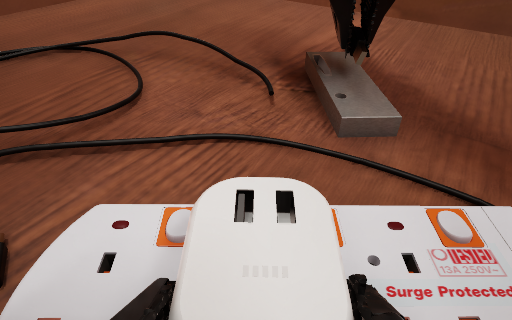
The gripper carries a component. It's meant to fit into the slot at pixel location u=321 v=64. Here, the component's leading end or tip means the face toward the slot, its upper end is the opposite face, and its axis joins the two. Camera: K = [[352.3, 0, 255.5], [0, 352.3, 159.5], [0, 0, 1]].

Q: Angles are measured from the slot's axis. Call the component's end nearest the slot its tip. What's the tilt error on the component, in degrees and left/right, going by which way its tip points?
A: 13.6° left

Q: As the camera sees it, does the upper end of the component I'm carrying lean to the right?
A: Yes

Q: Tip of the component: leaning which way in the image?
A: Left

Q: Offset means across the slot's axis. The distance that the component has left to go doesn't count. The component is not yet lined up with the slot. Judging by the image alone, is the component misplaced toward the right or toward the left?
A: Toward the right

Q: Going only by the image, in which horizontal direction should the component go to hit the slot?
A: Leftward

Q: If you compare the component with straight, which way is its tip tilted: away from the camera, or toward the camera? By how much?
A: Away from the camera, 13.9 degrees

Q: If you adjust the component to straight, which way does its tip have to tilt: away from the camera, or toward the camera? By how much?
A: Toward the camera, 13.9 degrees

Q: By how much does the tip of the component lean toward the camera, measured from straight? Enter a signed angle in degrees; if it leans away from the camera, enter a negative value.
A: -13.9°
